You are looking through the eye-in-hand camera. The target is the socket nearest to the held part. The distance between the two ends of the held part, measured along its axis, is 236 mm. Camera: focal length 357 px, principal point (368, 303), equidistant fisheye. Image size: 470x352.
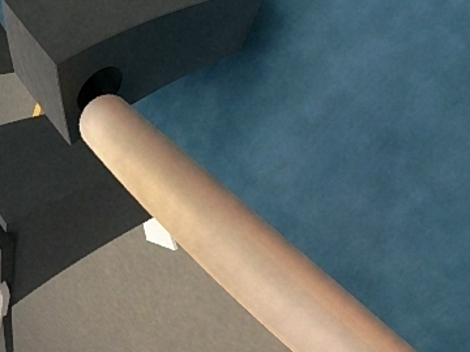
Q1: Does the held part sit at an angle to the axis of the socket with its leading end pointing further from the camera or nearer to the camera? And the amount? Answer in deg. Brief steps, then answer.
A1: If it were straight, the held part would be seen about 53° from end-on
It's seen about 37° from end-on
Its rear end leans 53 - 37 = 16° nearer to the camera, so its leading end points further from the camera
Answer: further, 16 deg
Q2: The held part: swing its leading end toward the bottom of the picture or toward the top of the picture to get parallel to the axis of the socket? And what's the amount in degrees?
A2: up, 1 deg
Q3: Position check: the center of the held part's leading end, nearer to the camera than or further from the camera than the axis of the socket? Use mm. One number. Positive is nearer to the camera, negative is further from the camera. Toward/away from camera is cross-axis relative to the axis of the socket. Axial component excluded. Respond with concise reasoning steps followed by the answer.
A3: Leading end at (97, 113), socket at (100, 90)
Gap along the axis ≈ 5.9 mm
Pushed straight in, it lands at (87, 102)
Its miss has a component of 0.1 px further from the camera
Scale that way ≈ 1.99 px/mm
Offset = 0.1 / 1.99 = 0.1 mm
Answer: -0.1
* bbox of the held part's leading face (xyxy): [78, 93, 116, 133]
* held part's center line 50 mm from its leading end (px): (200, 216)
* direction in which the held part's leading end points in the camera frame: [-0.75, -0.66, 0.01]
